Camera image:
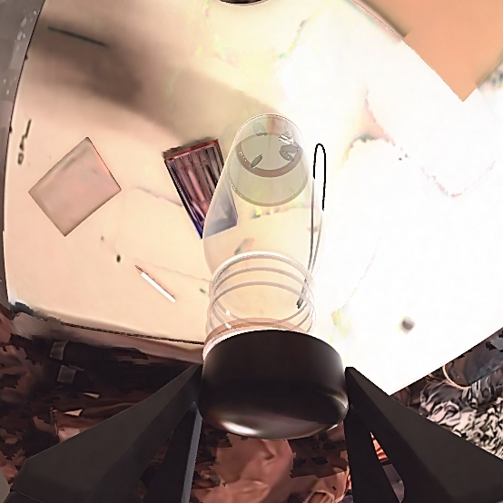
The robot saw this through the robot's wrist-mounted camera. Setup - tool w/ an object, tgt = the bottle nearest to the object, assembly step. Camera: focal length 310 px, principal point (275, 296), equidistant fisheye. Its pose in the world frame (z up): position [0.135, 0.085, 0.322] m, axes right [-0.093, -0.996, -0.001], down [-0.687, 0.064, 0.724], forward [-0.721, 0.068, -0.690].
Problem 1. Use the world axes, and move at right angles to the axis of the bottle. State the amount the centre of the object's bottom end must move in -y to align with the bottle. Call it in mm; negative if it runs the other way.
-5.8

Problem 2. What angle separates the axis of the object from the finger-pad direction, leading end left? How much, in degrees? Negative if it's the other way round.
0.0

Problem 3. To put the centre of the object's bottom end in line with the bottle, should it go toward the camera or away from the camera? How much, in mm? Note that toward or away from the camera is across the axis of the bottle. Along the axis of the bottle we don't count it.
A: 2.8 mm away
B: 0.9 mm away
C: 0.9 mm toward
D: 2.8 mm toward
A

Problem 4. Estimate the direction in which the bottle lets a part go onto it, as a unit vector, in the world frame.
[0.00, 0.00, -1.00]

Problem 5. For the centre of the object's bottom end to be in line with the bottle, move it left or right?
Left

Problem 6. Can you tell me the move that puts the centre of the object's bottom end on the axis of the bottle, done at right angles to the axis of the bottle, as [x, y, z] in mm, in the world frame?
[-2.1, 5.8, 0.0]

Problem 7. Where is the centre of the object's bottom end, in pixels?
(273, 370)

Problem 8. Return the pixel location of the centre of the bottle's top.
(259, 362)

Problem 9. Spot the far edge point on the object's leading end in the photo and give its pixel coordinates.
(271, 399)

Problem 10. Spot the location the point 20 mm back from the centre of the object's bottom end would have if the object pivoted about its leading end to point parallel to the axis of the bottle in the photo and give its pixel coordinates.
(273, 418)

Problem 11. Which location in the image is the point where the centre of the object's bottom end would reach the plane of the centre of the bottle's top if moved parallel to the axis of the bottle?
(273, 359)
